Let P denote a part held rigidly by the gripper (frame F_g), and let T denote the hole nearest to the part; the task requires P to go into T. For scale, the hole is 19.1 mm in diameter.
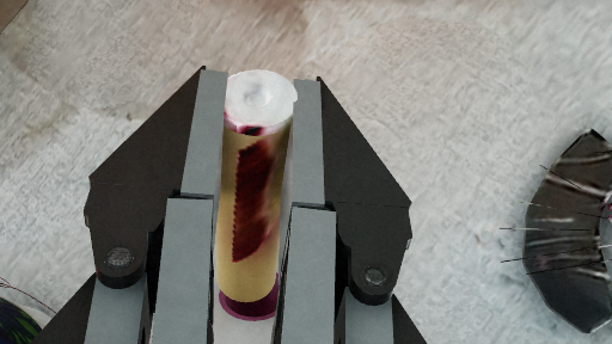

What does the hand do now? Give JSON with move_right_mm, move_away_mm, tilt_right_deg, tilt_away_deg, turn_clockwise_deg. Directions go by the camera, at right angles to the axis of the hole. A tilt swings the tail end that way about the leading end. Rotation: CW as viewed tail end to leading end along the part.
{"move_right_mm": 2.6, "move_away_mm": 1.5, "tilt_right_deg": -4, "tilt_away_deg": 16, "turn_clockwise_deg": 0}

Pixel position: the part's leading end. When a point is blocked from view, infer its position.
(246, 276)

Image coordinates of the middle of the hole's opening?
(255, 293)

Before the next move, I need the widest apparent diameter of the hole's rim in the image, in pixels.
64 px

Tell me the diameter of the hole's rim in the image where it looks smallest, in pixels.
44 px

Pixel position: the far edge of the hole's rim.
(254, 272)

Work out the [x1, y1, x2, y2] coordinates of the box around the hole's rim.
[223, 272, 287, 317]

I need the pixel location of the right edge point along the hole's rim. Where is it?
(287, 291)

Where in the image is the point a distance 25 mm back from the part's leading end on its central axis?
(249, 225)

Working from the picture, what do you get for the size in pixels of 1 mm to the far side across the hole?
2.3

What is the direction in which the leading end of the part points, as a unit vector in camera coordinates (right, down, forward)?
[-0.10, 0.66, 0.75]

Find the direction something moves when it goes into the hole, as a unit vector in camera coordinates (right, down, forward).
[-0.01, 0.84, 0.55]

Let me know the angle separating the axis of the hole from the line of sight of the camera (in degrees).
46.7°

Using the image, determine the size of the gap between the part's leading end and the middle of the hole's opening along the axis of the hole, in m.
0.008 m

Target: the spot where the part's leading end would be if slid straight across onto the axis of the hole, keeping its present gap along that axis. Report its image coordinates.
(254, 272)

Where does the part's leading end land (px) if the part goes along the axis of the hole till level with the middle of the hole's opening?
(247, 297)

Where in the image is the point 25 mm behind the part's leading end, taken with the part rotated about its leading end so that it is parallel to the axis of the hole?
(242, 207)
